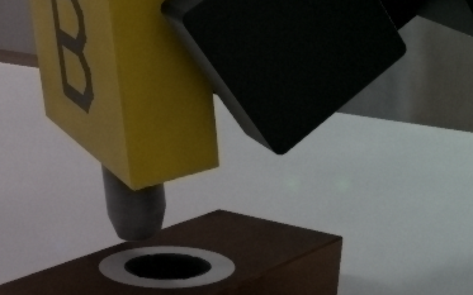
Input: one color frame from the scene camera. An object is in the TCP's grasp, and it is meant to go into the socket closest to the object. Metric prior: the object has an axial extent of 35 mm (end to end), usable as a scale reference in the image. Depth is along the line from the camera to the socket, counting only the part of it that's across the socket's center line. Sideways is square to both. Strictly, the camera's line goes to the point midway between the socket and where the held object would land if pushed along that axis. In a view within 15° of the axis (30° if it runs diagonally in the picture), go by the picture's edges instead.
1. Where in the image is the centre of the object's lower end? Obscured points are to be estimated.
(139, 233)

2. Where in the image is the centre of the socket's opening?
(168, 266)

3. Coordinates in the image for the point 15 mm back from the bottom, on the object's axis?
(124, 106)

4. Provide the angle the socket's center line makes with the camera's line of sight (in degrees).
71

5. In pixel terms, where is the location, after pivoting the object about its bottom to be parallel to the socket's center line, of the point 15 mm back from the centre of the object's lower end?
(151, 100)

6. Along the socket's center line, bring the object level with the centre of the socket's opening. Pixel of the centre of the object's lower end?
(137, 259)

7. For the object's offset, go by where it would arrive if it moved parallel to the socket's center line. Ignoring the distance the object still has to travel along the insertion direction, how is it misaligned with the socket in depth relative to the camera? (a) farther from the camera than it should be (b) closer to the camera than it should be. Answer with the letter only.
a

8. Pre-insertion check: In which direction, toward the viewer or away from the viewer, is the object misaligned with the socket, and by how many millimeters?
Away from the viewer, 2.2 mm

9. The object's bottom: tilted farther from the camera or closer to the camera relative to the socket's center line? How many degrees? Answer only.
9° farther

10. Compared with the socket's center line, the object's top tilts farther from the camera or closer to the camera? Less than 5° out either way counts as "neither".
Closer
